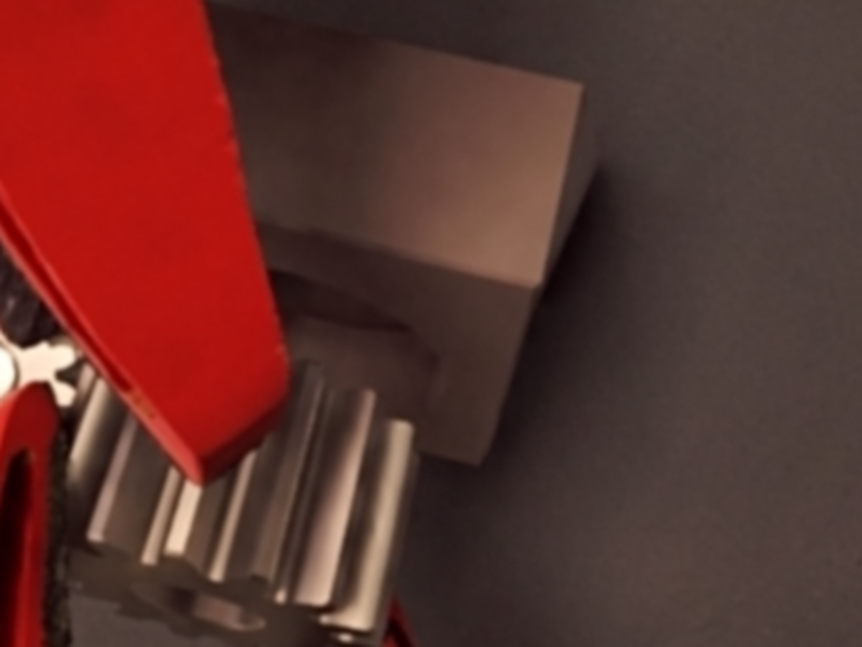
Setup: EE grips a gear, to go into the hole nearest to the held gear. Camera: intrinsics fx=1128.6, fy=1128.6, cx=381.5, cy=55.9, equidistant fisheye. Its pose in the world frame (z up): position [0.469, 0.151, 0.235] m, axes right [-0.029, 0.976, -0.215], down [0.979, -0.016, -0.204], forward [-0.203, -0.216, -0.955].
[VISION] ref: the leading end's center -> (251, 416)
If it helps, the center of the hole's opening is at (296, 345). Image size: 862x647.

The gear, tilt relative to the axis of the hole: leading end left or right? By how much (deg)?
3° left

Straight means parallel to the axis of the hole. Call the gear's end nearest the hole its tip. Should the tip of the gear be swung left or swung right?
It should be swung right.

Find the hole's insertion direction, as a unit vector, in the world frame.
[-0.86, 0.14, -0.49]

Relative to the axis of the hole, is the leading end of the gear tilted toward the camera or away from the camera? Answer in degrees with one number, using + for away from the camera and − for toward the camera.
4

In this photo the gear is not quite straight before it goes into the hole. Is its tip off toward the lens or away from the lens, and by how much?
Away from the lens, 4°

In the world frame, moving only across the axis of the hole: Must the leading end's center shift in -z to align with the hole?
yes

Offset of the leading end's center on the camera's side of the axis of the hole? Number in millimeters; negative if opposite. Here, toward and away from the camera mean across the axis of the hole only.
20.3

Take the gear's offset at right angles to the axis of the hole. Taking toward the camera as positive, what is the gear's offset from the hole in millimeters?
20.3 mm

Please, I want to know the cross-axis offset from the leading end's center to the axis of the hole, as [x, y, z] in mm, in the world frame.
[9.2, -5.3, -17.5]

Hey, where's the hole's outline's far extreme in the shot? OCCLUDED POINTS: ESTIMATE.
(278, 394)

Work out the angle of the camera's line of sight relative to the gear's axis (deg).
68

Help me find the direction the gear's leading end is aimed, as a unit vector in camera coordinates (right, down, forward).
[0.19, -0.72, 0.66]

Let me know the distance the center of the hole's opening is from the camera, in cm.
16.7 cm

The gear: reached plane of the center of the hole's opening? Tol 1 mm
no

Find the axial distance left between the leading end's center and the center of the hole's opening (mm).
19.6

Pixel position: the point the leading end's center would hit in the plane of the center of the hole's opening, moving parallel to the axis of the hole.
(299, 282)
